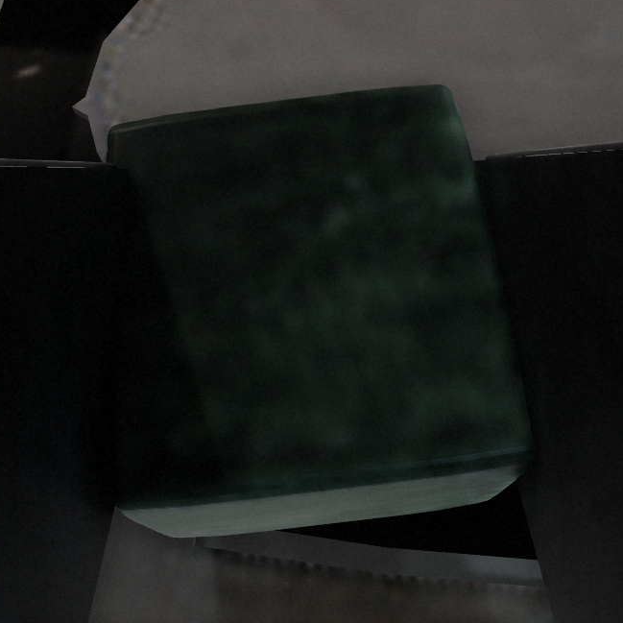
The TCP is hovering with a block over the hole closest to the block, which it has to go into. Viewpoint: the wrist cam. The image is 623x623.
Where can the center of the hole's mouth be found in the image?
(383, 385)
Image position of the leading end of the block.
(309, 359)
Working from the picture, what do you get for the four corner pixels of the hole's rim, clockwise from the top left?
(228, 220), (547, 239), (579, 593), (192, 554)
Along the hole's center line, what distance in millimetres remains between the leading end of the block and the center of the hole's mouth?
Hard to tell from nearly end-on: probably 0 to 10 mm. A look from the side would help.
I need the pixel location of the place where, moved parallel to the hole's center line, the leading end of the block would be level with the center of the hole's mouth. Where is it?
(311, 377)
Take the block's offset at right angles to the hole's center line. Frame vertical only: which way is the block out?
Toward the top
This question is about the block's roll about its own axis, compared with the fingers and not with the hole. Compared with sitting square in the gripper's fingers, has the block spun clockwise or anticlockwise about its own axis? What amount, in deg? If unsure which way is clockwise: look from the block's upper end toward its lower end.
Anticlockwise, 6°
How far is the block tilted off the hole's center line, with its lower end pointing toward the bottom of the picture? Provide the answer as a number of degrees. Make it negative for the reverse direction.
-2
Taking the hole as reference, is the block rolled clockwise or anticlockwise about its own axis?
Anticlockwise
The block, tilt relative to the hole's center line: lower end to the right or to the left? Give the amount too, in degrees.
0°
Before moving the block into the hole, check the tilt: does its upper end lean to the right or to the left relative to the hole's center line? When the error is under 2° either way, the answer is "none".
none
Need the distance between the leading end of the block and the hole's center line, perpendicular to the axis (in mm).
7.7 mm
